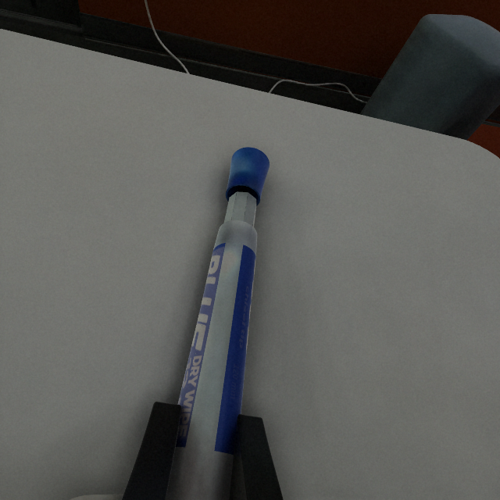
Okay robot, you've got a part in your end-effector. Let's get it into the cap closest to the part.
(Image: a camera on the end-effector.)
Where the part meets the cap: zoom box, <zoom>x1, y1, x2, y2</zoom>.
<zoom>170, 170, 300, 300</zoom>
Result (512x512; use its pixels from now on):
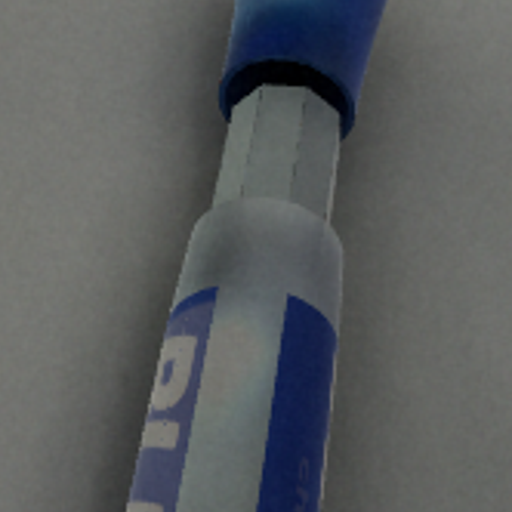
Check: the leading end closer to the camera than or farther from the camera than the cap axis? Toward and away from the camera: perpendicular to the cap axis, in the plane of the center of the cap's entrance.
farther
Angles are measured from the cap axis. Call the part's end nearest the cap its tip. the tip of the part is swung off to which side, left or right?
left
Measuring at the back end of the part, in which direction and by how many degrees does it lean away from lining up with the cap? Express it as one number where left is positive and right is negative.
-2°
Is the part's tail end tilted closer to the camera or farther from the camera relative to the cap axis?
closer
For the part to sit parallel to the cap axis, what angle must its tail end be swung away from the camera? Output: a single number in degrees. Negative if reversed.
4
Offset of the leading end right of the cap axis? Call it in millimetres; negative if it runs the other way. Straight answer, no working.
0.5
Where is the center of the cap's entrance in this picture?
(286, 107)
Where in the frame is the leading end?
(286, 126)
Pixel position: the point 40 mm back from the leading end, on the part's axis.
(238, 418)
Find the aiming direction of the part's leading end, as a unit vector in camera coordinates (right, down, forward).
[0.10, -0.78, 0.62]
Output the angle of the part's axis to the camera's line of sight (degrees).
43 deg
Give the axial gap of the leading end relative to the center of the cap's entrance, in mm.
1.1 mm
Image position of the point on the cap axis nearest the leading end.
(284, 113)
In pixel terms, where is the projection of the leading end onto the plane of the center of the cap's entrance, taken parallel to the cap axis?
(288, 119)
